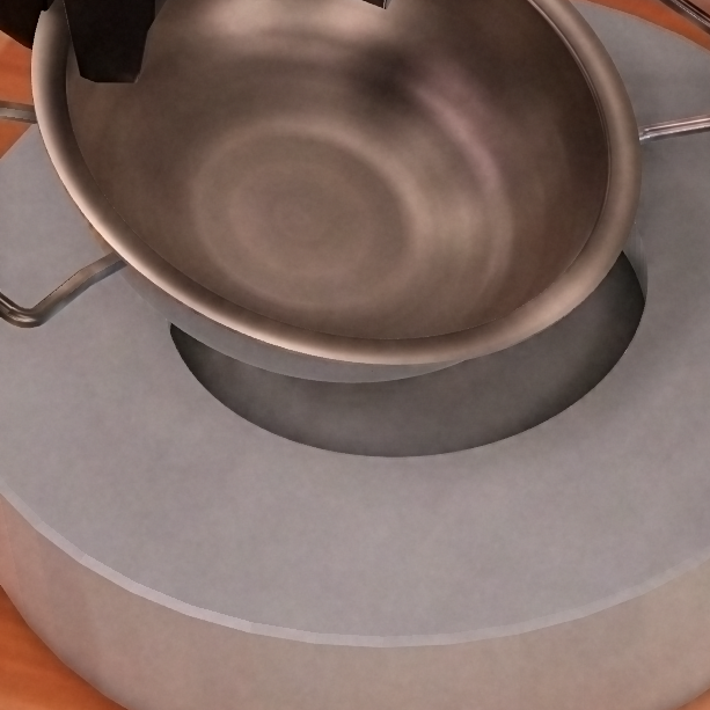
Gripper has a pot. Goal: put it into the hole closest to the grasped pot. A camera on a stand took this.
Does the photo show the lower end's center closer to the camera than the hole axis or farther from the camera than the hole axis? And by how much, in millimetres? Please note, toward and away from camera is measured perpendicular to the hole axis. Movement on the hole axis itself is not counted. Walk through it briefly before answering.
Lower end at (300, 222), hole at (404, 274)
Gap along the axis ≈ 6.9 mm
Pushed straight in, it lands at (303, 252)
Its miss has a component of 29.8 px farther from the camera
Scale that way ≈ 4.37 px/mm
Offset = 29.8 / 4.37 = 6.8 mm
Final answer: Farther, 6.8 mm
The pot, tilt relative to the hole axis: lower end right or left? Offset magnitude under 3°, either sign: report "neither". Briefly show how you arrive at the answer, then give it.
Lower end at (300, 222)
20 mm back along its center line: (329, 144)
If it were straight, that would be at (291, 128)
The difference has a component of 36.6 px right
At about 6.47 px/mm, that's 36.6 / 6.47 = 5.7 mm
Its top leans asin(5.7 / 20) = 17° that way, so its lower end points left
Final answer: Left
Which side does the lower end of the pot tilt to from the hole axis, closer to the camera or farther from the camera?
Farther
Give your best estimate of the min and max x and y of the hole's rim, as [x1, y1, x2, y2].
[163, 112, 647, 456]
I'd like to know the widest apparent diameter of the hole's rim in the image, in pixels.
484 px
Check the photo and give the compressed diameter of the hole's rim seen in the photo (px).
342 px
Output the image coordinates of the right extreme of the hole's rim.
(647, 255)
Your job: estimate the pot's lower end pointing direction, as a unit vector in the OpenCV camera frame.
[-0.26, 0.57, 0.78]
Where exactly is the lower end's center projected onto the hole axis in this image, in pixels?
(403, 244)
